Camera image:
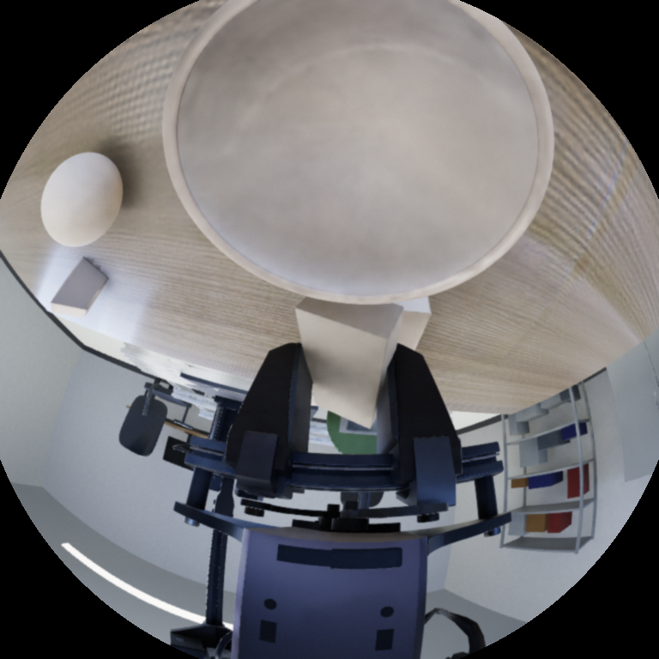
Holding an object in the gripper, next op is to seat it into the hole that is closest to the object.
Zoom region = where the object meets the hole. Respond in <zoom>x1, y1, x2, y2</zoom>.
<zoom>260, 260, 490, 490</zoom>
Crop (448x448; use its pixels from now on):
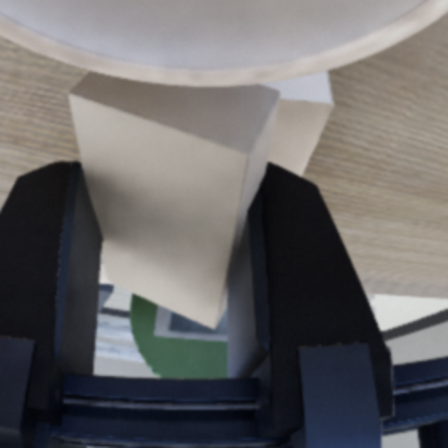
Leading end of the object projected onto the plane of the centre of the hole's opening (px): (175, 312)

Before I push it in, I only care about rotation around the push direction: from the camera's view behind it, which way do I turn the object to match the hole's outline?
Counterclockwise

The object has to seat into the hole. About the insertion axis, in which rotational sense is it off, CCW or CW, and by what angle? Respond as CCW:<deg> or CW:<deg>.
CW:21

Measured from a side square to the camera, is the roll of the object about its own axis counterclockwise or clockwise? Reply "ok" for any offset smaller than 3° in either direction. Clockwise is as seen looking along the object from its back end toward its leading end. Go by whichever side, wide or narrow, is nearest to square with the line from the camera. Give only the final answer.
Clockwise

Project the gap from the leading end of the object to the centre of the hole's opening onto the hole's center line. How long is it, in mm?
Unclear from nearly end-on: roughly 30 to 47 mm. A side view would help.
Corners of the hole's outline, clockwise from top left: (172, 281), (267, 287), (265, 337), (166, 330)

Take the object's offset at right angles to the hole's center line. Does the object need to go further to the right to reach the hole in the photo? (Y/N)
Y

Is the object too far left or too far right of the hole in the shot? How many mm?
Left, 13.7 mm

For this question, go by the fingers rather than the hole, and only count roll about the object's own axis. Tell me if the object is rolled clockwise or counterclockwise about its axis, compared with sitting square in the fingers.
Clockwise
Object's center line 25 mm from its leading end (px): (173, 224)

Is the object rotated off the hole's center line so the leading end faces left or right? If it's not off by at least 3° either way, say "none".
none

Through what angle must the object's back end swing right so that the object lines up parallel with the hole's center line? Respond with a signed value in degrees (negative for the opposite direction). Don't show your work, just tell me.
-1
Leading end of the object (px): (173, 281)

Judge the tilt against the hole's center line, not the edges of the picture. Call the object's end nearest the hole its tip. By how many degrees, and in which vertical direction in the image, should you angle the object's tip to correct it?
12° up

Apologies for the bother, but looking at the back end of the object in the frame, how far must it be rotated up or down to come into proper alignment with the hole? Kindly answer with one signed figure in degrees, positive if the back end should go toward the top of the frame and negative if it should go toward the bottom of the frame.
-12°
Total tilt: 12°
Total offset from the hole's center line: 13.7 mm
